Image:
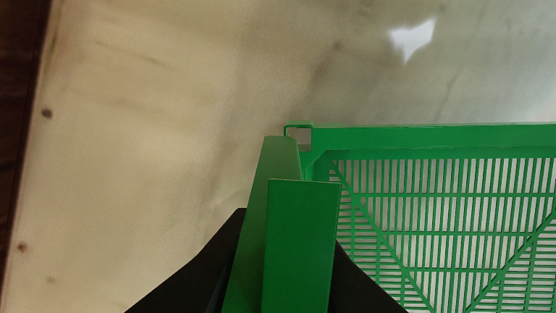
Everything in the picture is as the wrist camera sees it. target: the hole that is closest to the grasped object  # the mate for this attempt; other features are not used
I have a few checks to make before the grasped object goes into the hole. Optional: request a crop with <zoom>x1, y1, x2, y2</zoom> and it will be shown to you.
<zoom>230, 90, 330, 190</zoom>
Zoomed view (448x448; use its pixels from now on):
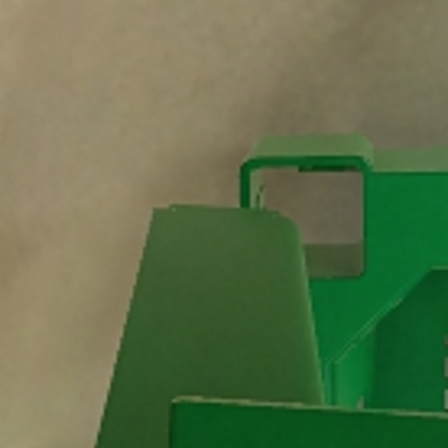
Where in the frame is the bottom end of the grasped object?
(224, 262)
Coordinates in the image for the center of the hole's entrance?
(307, 223)
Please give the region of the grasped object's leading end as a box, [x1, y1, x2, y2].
[164, 202, 286, 321]
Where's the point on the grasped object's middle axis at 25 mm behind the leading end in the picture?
(222, 314)
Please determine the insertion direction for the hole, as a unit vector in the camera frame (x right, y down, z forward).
[0.09, -0.22, 0.97]
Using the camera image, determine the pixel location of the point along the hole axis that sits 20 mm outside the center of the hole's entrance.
(301, 250)
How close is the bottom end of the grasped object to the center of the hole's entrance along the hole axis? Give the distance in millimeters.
Hard to tell from nearly end-on: probably 6 to 30 mm. A look from the side would help.
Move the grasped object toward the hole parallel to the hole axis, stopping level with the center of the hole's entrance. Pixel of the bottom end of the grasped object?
(231, 247)
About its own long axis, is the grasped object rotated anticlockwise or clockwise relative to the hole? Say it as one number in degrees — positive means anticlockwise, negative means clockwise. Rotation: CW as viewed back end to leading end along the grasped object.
-6
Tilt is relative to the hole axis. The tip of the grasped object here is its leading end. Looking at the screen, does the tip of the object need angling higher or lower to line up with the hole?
Lower
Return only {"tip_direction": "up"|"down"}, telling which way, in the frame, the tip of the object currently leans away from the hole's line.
{"tip_direction": "up"}
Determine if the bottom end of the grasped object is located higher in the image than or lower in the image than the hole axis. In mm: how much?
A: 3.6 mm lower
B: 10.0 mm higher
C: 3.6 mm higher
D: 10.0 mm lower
A
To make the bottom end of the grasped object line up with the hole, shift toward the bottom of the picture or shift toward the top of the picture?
Up
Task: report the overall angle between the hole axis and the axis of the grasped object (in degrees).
5°
